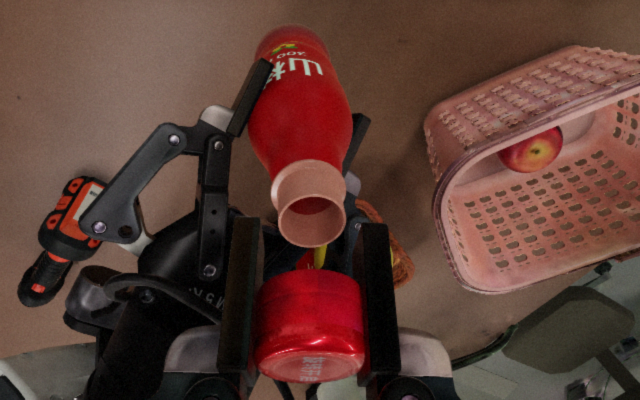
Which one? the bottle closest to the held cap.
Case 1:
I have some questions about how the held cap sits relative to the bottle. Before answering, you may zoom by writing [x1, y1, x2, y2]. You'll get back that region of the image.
[160, 100, 460, 400]
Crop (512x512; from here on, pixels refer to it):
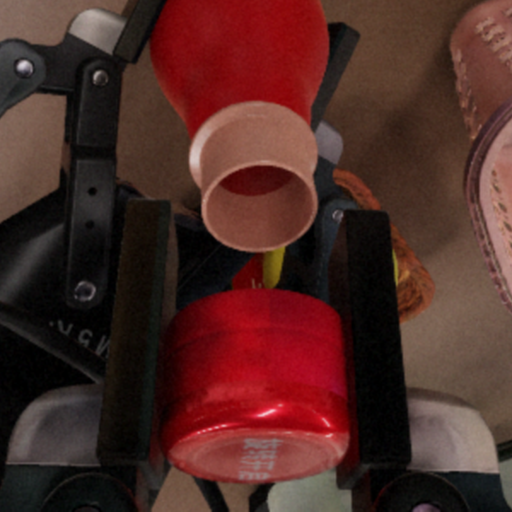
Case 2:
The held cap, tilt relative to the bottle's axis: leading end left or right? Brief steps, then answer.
Leading end at (256, 333)
10 mm back along its center line: (257, 395)
If it were straight, that would be at (260, 386)
The difference has a component of 4.5 px left
At about 6.86 px/mm, that's 4.5 / 6.86 = 0.7 mm
Its back end leans asin(0.7 / 10) = 4° that way, so its leading end points right
Answer: Right
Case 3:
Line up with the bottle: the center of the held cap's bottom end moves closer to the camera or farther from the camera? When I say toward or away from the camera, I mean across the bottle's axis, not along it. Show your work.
Leading end at (256, 333), bottle at (260, 209)
Gap along the axis ≈ 35.4 mm
Pushed straight on, it lands at (245, 194)
Its miss has a component of 16.6 px closer to the camera
Scale that way ≈ 3.92 px/mm
Offset = 16.6 / 3.92 = 4.2 mm
Answer: Farther
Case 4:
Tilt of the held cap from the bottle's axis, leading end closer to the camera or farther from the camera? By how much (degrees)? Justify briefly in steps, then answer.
If it were straight, the held cap would be seen about 49° from end-on
It's seen about 63° from end-on
Its back end leans 63 - 49 = 14° farther from the camera, so its leading end points closer to the camera
Answer: Closer, 14°
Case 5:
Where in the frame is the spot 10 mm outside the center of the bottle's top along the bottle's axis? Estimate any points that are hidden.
(263, 242)
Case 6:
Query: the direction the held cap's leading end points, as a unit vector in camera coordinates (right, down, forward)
[-0.03, -0.77, 0.64]
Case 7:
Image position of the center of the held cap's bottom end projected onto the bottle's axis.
(274, 349)
